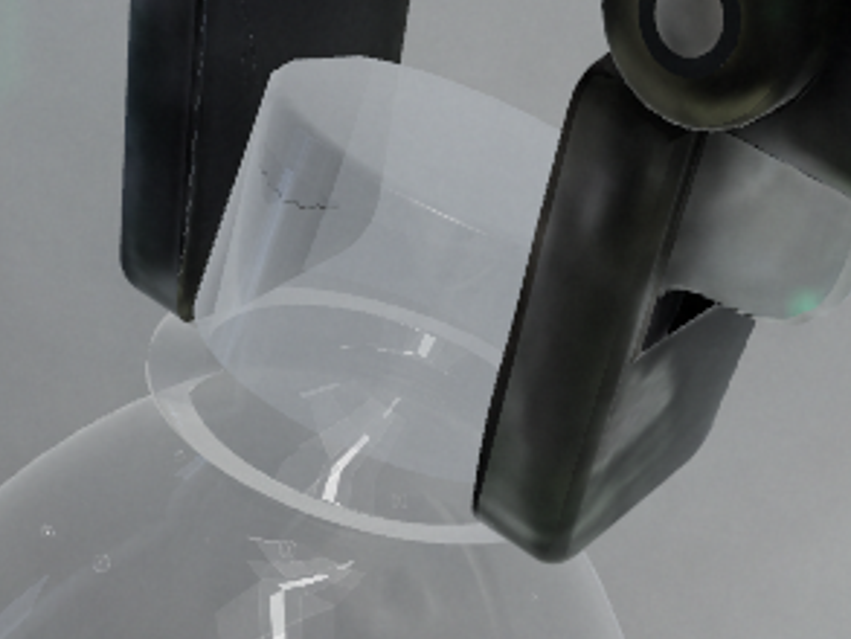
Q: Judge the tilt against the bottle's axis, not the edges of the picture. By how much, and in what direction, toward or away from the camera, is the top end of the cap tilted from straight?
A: 2.8° away from the camera

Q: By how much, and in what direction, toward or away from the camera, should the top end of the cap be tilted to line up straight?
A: 2.8° toward the camera

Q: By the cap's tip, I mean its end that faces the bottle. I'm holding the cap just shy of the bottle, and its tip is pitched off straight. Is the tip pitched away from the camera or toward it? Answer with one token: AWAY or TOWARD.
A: TOWARD

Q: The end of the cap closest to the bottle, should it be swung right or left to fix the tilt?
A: It should be swung right.

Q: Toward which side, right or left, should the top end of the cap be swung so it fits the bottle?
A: left

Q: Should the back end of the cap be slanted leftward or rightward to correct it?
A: It should be slanted leftward.
